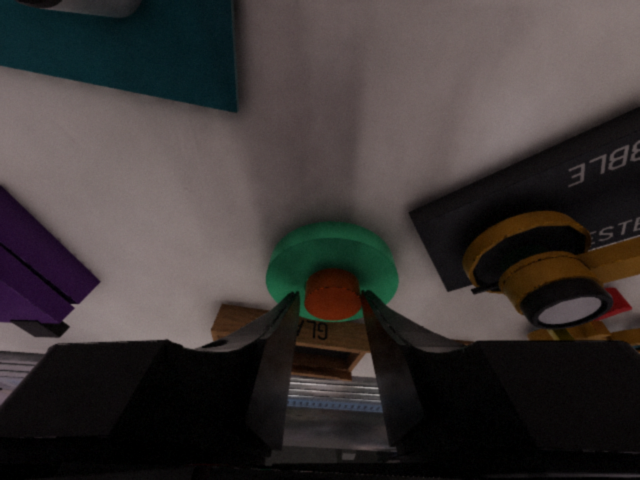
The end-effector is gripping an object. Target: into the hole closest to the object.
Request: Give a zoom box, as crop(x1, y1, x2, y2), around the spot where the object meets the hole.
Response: crop(270, 240, 380, 350)
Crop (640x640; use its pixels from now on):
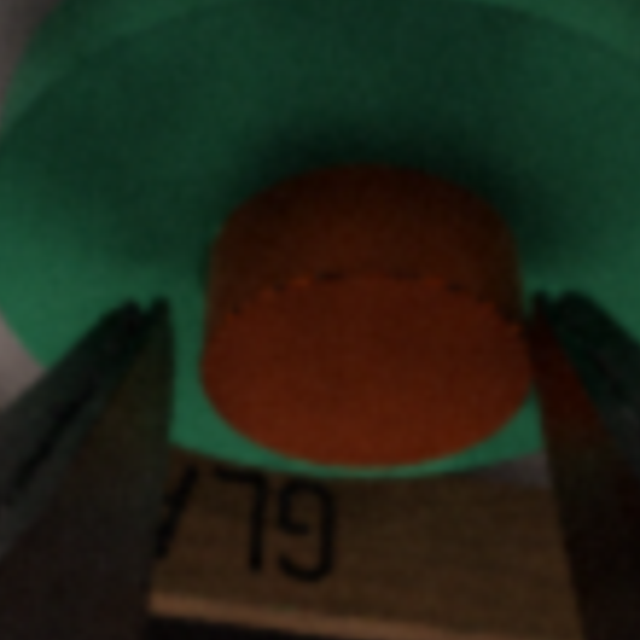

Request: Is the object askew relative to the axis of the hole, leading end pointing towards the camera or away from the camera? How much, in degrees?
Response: 1 degree away
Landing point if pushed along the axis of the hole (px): (363, 264)
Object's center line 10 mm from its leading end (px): (365, 341)
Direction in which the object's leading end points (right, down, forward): [0.02, -0.64, 0.77]
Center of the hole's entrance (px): (356, 281)
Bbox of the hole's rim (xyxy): [199, 176, 515, 371]
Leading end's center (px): (363, 269)

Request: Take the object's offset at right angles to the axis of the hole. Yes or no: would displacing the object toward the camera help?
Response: No

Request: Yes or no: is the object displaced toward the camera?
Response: Yes
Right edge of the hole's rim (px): (515, 282)
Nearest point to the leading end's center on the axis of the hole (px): (356, 286)
